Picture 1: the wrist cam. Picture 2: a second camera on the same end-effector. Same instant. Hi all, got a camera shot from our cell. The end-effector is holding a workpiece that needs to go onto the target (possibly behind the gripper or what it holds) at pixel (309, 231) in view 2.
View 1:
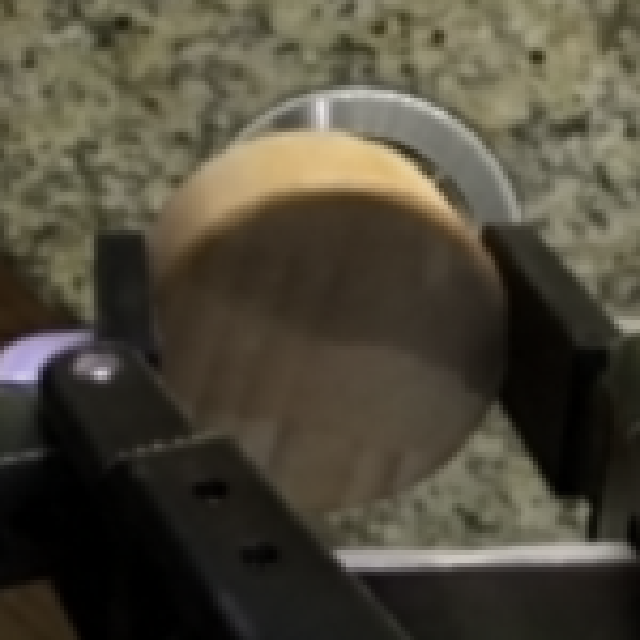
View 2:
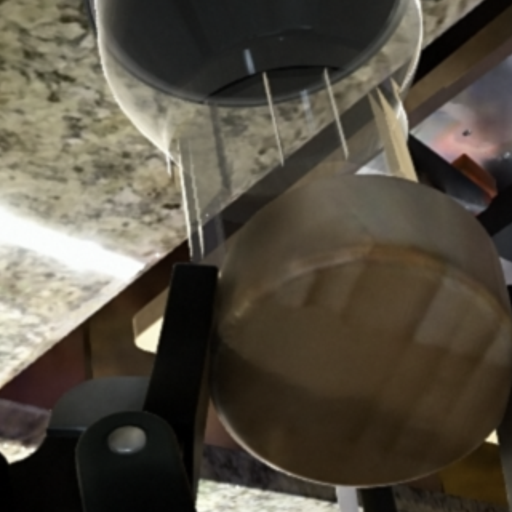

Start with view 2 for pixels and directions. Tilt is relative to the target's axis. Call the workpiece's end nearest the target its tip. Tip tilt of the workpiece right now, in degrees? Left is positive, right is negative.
-8°
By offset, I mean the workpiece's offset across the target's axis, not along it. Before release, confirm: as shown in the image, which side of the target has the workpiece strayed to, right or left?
Right
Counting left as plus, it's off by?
-6.9 mm
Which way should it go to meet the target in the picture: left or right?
Left
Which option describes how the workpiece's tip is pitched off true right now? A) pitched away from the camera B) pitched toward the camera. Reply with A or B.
A
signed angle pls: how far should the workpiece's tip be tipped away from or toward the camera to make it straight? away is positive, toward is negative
-22°
